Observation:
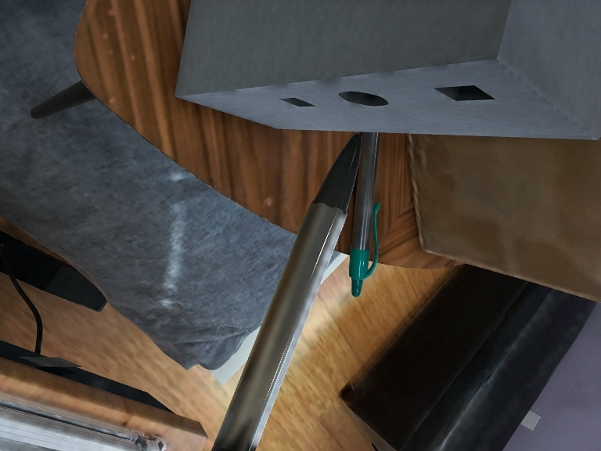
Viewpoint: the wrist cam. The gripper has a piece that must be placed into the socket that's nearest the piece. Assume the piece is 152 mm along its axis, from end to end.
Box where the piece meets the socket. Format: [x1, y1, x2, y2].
[250, 40, 510, 300]
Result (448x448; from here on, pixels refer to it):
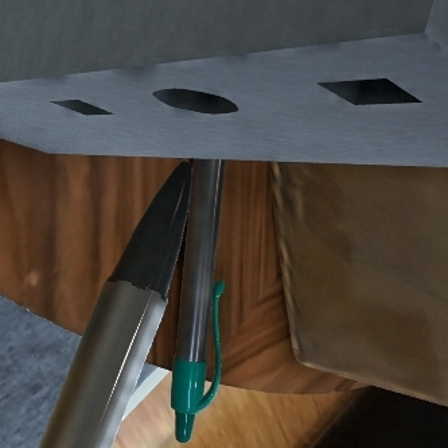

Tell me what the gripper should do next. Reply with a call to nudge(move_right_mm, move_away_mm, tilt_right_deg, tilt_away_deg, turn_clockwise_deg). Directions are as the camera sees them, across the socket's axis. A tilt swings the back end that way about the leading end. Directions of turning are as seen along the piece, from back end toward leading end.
nudge(-0.7, 2.3, 9, 12, 0)
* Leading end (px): [186, 163]
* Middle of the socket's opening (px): [195, 101]
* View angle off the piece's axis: 69°
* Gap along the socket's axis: 8.7 mm
